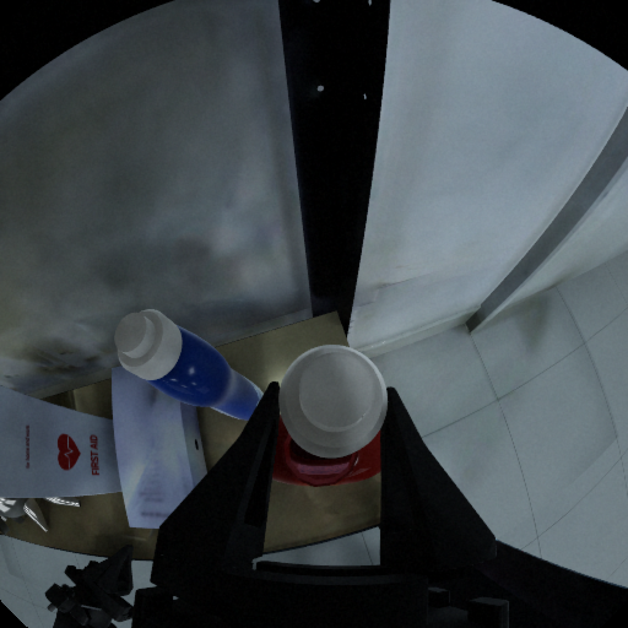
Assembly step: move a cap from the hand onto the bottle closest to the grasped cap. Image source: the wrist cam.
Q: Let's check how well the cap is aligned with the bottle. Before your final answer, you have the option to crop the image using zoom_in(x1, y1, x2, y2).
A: zoom_in(240, 290, 490, 540)
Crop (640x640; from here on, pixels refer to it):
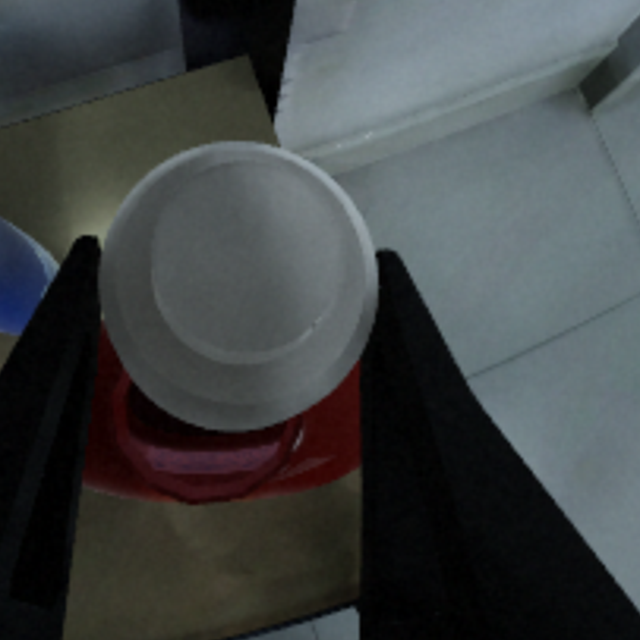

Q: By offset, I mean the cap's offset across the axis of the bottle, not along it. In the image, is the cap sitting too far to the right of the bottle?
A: Yes

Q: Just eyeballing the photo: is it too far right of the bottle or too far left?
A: It's too far right.

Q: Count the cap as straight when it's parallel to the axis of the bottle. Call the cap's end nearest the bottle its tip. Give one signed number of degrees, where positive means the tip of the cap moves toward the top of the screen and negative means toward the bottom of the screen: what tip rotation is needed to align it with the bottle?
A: 4

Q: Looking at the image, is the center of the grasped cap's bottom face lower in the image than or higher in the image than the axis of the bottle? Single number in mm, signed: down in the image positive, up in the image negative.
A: -20.5
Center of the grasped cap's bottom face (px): (233, 299)
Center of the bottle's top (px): (204, 409)
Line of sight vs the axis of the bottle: 2°
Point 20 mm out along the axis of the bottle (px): (202, 413)

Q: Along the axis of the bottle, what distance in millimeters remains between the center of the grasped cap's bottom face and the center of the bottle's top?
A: Hard to tell from nearly end-on: probably 12 to 29 mm. A look from the side would help.
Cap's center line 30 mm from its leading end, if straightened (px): (237, 275)
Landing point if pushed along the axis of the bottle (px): (231, 312)
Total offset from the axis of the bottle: 21.2 mm
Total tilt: 5°
